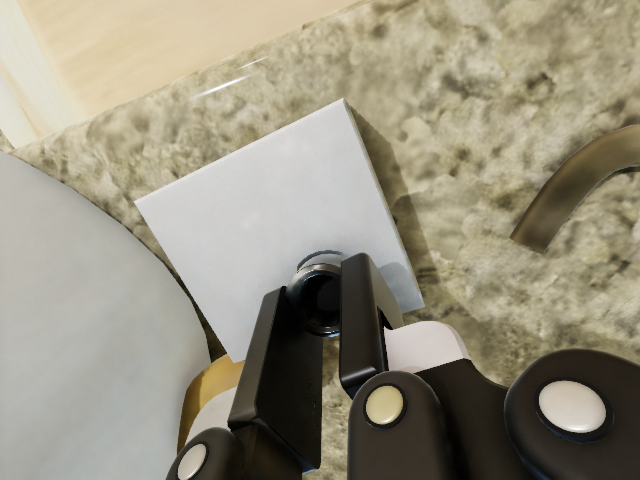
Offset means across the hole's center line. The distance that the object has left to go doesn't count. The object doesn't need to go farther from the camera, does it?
Yes, it does.
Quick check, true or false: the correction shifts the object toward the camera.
False
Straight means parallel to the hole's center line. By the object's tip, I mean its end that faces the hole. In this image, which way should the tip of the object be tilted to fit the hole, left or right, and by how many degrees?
Left, 6 degrees
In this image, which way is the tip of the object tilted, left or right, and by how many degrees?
Right, 6 degrees
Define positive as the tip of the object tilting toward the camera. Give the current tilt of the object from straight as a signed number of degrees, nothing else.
-8
